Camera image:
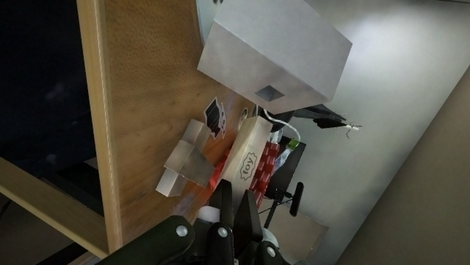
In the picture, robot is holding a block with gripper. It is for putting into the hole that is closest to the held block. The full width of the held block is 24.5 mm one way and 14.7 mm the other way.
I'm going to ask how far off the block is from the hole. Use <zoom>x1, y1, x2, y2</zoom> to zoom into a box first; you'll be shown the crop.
<zoom>180, 50, 340, 210</zoom>
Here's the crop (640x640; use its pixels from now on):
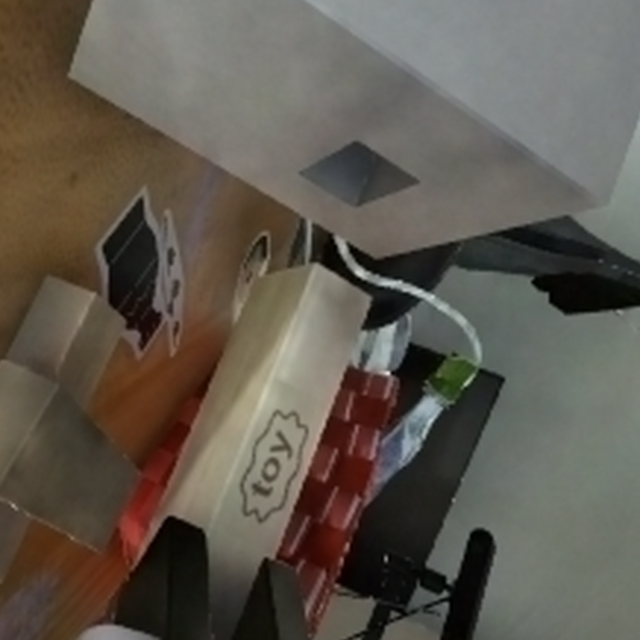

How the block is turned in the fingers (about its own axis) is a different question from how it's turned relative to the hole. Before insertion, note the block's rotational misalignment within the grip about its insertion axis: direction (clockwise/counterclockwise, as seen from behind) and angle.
Clockwise, 8.6°

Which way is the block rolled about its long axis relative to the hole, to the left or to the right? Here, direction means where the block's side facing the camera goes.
right

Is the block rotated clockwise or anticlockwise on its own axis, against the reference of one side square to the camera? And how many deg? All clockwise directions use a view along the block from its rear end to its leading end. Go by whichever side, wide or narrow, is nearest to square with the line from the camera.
27.7° clockwise

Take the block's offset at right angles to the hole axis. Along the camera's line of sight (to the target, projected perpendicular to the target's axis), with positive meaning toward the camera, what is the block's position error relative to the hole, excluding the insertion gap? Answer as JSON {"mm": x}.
{"mm": -6.5}

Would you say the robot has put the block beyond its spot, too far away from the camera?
Yes

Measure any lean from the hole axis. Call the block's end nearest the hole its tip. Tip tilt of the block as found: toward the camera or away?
As found, the tip is tilted 3.5° away from the camera.

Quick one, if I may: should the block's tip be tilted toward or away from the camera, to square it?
Toward
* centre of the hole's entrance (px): (355, 177)
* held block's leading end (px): (311, 285)
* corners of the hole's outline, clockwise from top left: (297, 173), (356, 140), (422, 182), (354, 208)
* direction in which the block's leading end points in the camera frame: [0.38, -0.89, 0.23]
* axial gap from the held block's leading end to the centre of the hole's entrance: 22.4 mm
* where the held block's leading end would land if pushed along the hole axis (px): (352, 190)
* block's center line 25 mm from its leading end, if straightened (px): (262, 397)
